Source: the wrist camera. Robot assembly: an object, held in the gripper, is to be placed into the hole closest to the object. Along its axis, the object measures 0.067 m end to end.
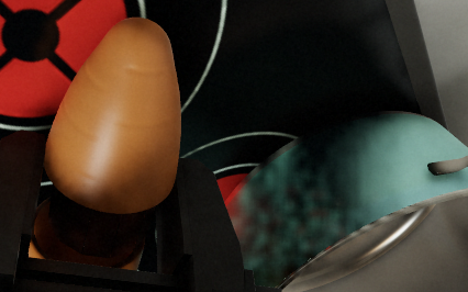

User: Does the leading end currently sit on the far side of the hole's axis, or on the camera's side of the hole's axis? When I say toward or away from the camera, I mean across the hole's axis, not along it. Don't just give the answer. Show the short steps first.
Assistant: Leading end at [98, 218], hole at [87, 228]
Gap along the axis ≈ 2.8 mm
Pushed straight in, it lands at [97, 224]
Its miss has a component of 4.1 px away from the camera
Scale that way ≈ 2.3 px/mm
Offset = 4.1 / 2.3 = 1.8 mm
Final answer: far side
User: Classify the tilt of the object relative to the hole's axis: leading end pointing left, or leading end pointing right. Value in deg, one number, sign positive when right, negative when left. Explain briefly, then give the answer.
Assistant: Leading end at [98, 218]
50 mm back along its center line: [130, 84]
If it were straight, that would be at [113, 80]
The difference has a component of 17.0 px right
At about 4.01 px/mm, that's 17.0 / 4.01 = 4.2 mm
Its tail end leans asin(4.2 / 50) = 5° that way, so its leading end points left
Final answer: -5
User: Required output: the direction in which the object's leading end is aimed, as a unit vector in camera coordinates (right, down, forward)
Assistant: [-0.23, 0.70, 0.67]
